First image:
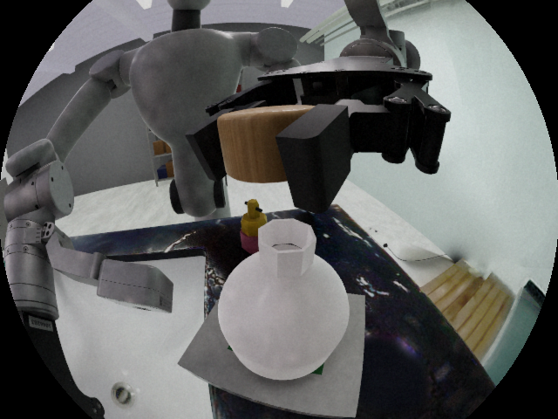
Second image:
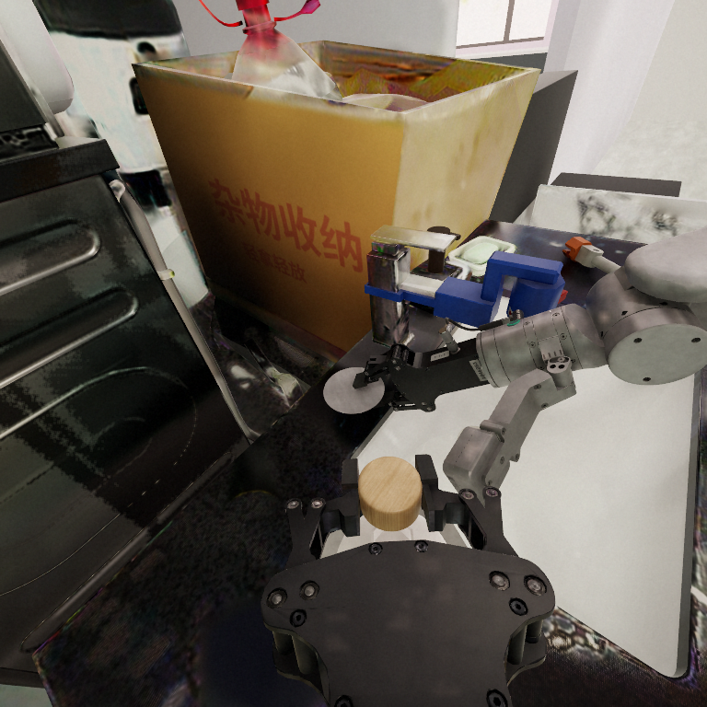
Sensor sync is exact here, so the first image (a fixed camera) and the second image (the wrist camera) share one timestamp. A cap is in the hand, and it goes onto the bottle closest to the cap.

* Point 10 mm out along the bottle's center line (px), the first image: (286, 212)
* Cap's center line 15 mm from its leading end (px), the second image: (389, 483)
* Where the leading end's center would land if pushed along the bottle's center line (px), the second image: (391, 525)
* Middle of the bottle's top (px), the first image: (286, 233)
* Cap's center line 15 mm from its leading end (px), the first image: (269, 114)
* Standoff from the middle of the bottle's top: 30.5 mm
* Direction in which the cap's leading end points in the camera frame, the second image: [0.08, 0.80, 0.59]
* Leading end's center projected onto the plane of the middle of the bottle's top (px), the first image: (275, 242)
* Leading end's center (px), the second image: (390, 501)
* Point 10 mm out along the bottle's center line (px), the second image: (392, 532)
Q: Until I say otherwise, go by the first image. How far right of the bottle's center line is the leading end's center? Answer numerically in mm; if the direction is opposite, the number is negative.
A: -4.4
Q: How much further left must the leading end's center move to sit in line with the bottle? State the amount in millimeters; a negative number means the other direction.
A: -4.4
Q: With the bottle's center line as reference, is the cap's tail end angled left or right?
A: Left
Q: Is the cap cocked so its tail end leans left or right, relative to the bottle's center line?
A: Left
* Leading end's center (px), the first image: (274, 162)
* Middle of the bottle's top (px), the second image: (392, 539)
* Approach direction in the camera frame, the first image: [0.00, 0.87, 0.48]
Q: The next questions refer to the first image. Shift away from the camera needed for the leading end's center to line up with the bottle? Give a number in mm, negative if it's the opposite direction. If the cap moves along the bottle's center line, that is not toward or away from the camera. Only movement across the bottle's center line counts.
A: +5.5
